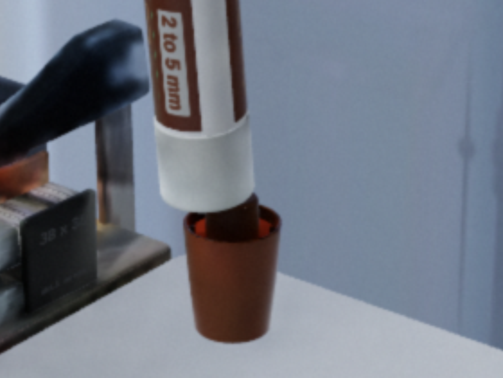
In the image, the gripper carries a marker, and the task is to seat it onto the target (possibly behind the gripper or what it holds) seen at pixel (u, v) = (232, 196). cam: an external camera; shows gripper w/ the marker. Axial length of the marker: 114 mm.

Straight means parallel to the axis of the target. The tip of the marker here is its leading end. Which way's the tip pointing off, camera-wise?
Away from the camera.
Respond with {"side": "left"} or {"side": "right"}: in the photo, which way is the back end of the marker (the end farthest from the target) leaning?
{"side": "left"}
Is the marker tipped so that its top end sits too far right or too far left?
left
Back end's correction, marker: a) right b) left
a
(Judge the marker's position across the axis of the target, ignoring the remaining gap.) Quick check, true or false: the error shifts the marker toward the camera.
True
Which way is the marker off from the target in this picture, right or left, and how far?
Left, 5 mm
